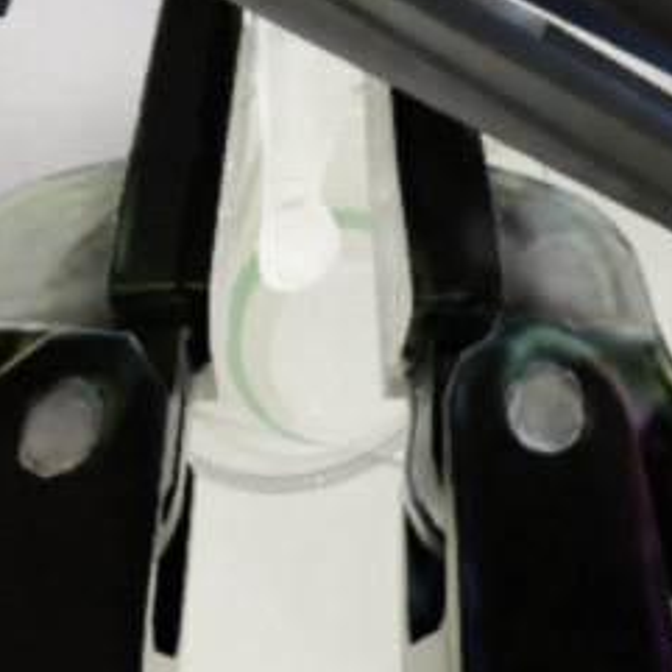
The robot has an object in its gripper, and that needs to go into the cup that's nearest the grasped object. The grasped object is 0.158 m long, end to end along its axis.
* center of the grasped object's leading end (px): (283, 288)
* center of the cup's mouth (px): (291, 254)
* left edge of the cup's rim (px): (108, 259)
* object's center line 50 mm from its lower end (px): (289, 228)
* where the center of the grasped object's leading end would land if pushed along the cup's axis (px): (283, 288)
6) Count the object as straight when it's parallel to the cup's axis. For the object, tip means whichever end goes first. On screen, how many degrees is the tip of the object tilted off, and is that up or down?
2°, up
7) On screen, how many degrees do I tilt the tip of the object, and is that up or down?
2°, down
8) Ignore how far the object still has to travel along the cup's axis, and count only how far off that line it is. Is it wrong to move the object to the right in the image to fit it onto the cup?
No
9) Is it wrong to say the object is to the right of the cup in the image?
Yes
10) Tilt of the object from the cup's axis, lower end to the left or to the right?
left
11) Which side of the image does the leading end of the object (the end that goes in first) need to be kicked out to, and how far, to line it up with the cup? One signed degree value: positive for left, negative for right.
-12°
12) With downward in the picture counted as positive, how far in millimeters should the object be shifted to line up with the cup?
-7.7 mm
